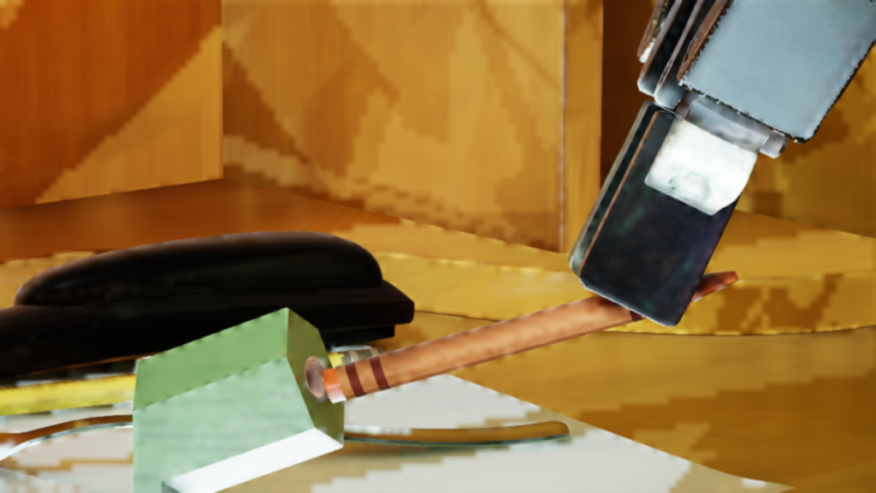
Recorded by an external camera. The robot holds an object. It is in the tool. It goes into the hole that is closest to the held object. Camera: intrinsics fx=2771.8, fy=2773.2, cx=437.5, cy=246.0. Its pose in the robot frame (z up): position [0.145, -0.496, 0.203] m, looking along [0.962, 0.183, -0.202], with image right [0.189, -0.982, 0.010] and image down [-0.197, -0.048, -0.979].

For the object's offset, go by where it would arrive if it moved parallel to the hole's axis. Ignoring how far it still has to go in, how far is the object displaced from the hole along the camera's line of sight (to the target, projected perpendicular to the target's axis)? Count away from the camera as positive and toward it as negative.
-2.8 mm

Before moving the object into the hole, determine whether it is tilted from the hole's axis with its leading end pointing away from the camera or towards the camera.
towards

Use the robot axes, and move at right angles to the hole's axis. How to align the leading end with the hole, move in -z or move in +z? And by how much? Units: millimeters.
+z, 1.9 mm

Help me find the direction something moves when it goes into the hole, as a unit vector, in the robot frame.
[0.00, 0.92, -0.38]

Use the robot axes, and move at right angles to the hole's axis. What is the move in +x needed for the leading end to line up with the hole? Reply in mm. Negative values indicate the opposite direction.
3.2

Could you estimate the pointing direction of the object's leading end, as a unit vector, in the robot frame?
[-0.25, 0.93, -0.27]

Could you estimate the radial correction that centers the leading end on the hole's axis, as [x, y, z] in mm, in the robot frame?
[3.2, 0.8, 1.9]

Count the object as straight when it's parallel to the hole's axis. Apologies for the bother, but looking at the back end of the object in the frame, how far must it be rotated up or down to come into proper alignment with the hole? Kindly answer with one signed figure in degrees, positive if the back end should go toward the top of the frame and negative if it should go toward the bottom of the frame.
+4°

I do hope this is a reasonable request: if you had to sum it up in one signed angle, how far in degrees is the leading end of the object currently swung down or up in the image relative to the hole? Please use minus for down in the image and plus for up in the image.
+4°
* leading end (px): (325, 387)
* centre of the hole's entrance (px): (316, 377)
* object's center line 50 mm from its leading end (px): (568, 320)
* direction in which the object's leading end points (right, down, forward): [-0.96, 0.26, -0.01]
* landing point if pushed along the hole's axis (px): (316, 390)
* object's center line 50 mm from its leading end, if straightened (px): (557, 305)
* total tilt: 16°
